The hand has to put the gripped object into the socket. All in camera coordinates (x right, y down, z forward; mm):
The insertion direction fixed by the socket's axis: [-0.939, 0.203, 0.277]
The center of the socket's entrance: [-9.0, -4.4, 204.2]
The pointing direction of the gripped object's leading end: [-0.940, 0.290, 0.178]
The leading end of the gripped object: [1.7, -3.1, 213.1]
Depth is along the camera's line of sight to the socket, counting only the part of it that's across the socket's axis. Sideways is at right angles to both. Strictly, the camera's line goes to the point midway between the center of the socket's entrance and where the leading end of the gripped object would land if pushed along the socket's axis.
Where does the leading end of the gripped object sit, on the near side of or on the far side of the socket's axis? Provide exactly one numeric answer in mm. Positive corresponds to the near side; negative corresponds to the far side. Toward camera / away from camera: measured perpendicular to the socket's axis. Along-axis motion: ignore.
-11
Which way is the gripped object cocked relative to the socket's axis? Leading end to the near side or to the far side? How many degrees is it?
near side, 6°
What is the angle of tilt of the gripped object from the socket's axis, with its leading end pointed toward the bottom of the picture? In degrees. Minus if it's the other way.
5
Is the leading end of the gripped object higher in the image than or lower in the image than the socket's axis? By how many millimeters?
lower, 4 mm
